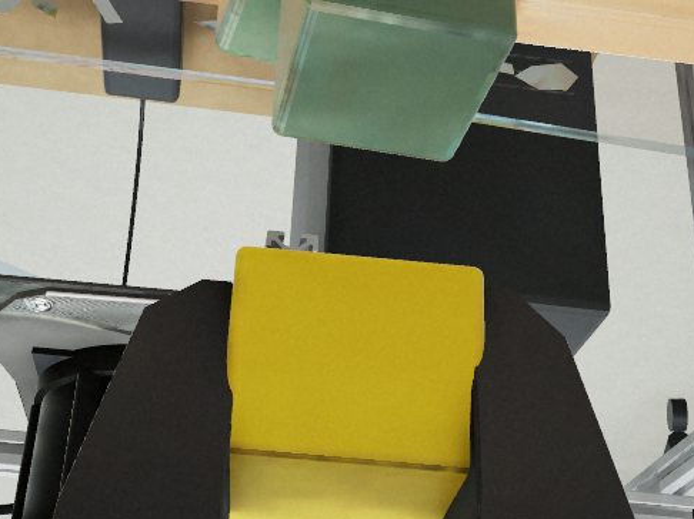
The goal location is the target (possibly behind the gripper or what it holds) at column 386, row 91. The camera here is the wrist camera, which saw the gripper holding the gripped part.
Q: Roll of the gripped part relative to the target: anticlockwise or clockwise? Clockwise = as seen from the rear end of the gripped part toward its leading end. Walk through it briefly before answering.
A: Across its leading end, its midline runs from (233, 299) to (461, 319)
Matched to the target, that would run from (234, 293) to (457, 325)
So it's rolled about 6° anticlockwise
So: anticlockwise
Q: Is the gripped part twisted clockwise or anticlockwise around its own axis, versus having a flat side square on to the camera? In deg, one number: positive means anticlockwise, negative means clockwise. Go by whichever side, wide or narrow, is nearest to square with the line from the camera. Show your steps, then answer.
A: Across its leading end, its midline runs from (233, 299) to (461, 319)
Square to the camera, that would run from (234, 304) to (462, 314)
So it's rolled about 6° clockwise
So: -6
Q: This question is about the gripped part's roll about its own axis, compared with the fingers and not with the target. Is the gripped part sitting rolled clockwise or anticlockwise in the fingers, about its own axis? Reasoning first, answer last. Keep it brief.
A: Across its leading end, its midline runs from (233, 299) to (461, 319)
Square in the fingers, that would run from (233, 300) to (461, 318)
So it's rolled about 2° clockwise
So: clockwise
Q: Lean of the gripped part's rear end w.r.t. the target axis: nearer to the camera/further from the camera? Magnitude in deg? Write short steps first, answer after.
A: Leading end at (347, 309)
20 mm back along its center line: (341, 453)
If it were straight, that would be at (341, 453)
The difference has a component of 0.0 px nearer to the camera
At about 2.83 px/mm, that's 0.0 / 2.83 = 0.0 mm
Its rear end leans asin(0.0 / 20) = 0° that way
So: 0 degrees
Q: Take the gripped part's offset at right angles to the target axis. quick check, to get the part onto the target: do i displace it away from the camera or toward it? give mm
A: toward the camera, 3.6 mm
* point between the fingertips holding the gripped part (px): (348, 334)
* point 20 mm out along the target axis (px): (383, 211)
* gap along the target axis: 33.0 mm
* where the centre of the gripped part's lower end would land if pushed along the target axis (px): (356, 107)
